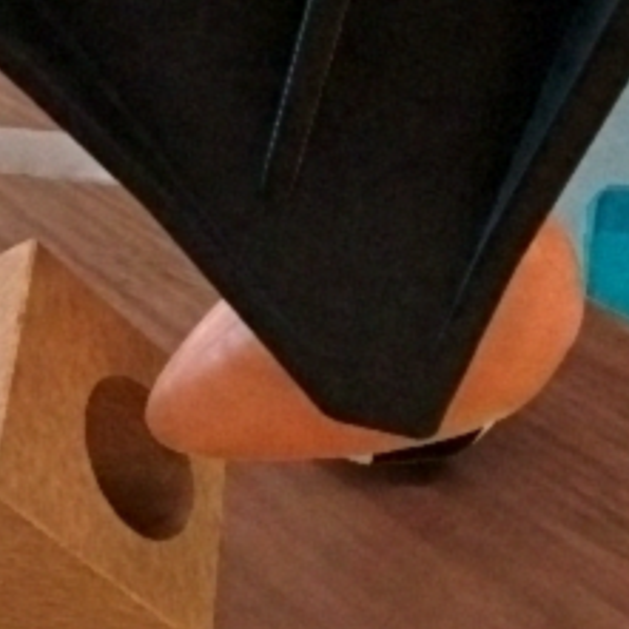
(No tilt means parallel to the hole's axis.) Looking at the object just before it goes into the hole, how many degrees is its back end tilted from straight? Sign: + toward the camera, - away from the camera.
+2°
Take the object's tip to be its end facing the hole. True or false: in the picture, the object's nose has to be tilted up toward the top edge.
True
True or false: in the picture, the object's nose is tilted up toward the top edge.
False
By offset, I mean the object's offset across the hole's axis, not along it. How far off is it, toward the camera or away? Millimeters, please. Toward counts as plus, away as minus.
+2.3 mm
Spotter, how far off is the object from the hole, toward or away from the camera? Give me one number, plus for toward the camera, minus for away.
+2.3 mm
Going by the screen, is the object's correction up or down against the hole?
The correction is down on the screen.
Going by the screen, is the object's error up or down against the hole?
The error is up on the screen.
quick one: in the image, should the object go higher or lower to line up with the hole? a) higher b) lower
b
